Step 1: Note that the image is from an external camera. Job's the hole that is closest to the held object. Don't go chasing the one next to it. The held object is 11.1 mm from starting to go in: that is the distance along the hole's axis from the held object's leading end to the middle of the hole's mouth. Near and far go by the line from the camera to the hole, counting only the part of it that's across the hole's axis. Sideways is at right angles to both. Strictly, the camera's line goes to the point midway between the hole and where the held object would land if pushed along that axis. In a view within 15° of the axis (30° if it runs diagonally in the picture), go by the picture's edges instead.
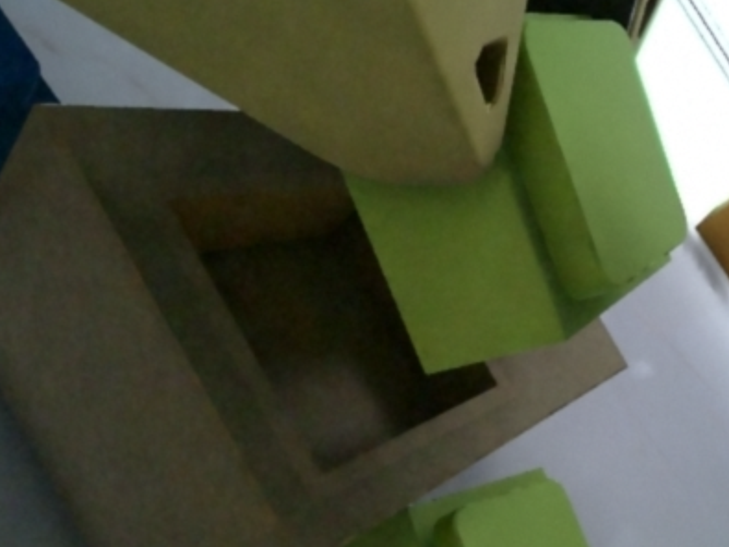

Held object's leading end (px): (452, 211)
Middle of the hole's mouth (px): (356, 305)
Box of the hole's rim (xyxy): [166, 182, 498, 474]
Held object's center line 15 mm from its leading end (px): (551, 171)
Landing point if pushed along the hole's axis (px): (399, 257)
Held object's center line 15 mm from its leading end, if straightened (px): (536, 137)
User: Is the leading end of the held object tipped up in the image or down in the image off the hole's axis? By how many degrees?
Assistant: 15 deg up
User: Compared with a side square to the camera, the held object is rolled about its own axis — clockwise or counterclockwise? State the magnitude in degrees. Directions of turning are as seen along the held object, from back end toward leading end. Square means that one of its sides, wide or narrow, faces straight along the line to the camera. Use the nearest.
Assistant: 1 deg clockwise
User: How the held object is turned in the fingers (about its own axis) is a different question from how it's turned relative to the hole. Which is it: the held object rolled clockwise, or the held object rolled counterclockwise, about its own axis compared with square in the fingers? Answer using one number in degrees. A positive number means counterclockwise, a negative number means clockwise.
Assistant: -8
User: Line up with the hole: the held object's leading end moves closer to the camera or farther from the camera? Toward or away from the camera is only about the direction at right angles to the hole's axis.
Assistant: Closer
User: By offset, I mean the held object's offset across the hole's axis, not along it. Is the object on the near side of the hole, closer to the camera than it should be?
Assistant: No
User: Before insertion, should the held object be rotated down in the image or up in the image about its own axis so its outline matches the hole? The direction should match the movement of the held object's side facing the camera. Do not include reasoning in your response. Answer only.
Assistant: Up
